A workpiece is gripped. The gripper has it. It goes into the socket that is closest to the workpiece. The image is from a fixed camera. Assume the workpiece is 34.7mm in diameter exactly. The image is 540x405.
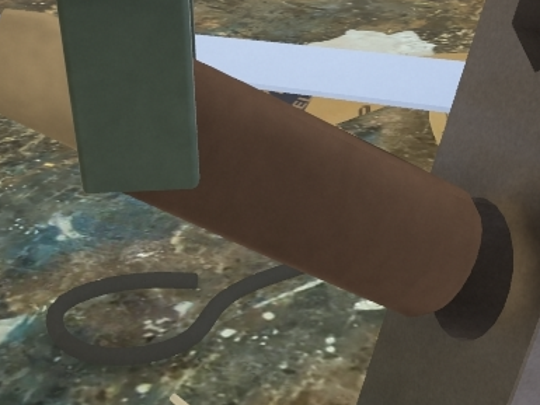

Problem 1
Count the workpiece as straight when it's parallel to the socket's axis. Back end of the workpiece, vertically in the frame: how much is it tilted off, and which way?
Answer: 15°, up

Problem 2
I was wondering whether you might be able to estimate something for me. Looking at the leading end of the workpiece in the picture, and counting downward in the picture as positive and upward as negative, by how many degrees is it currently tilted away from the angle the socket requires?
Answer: +15°

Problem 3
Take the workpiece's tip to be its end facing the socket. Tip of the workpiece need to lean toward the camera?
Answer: No

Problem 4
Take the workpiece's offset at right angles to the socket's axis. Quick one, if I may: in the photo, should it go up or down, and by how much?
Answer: Down, 2 mm
